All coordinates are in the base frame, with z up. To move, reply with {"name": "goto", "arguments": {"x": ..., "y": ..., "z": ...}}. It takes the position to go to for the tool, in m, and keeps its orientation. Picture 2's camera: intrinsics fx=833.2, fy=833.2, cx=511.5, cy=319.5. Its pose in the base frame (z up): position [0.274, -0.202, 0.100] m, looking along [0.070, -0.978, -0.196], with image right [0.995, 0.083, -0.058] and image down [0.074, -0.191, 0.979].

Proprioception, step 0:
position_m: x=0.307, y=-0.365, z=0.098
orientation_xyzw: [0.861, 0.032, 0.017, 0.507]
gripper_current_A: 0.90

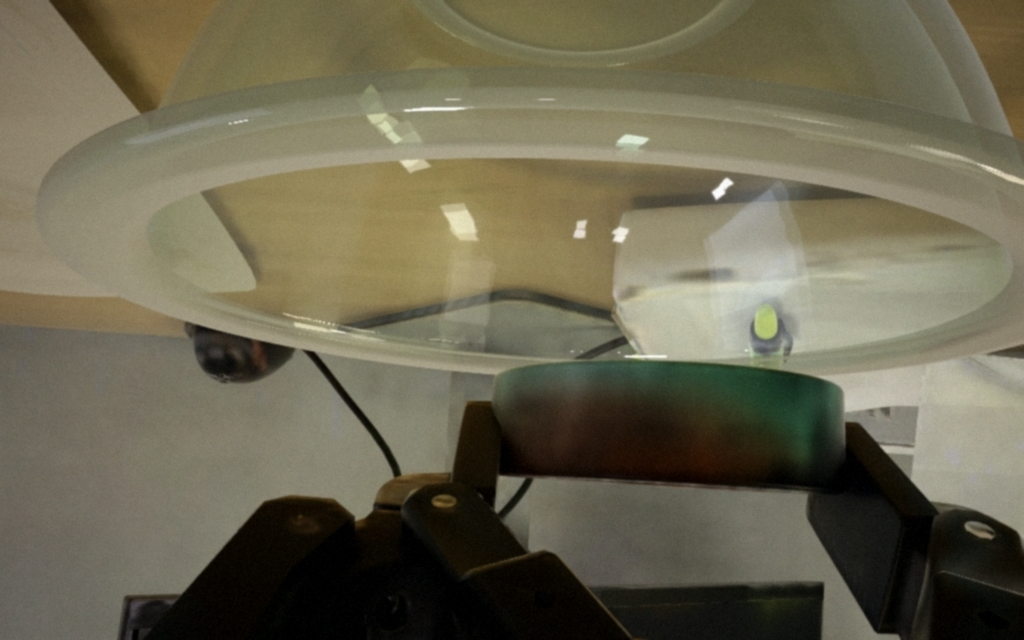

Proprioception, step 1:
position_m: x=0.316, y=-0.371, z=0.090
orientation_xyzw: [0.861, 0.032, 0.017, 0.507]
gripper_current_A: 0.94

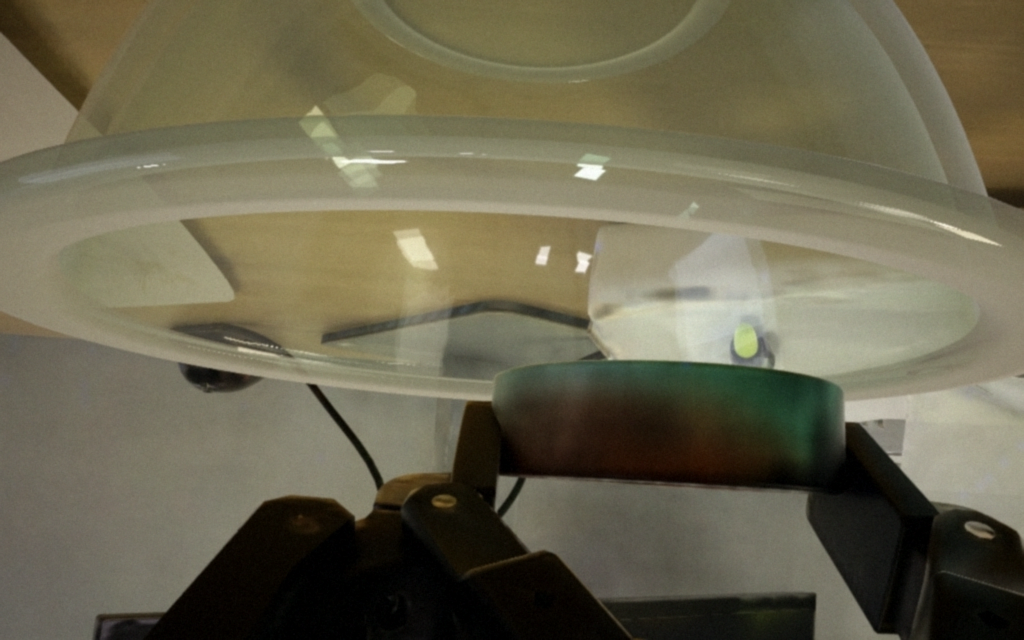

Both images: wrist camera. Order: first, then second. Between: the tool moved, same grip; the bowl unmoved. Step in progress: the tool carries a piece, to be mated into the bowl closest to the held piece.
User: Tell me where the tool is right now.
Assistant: x=0.316, y=-0.371, z=0.090
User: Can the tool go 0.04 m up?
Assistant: {"name": "goto", "arguments": {"x": 0.316, "y": -0.371, "z": 0.130}}
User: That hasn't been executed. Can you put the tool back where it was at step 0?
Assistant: {"name": "goto", "arguments": {"x": 0.307, "y": -0.365, "z": 0.098}}
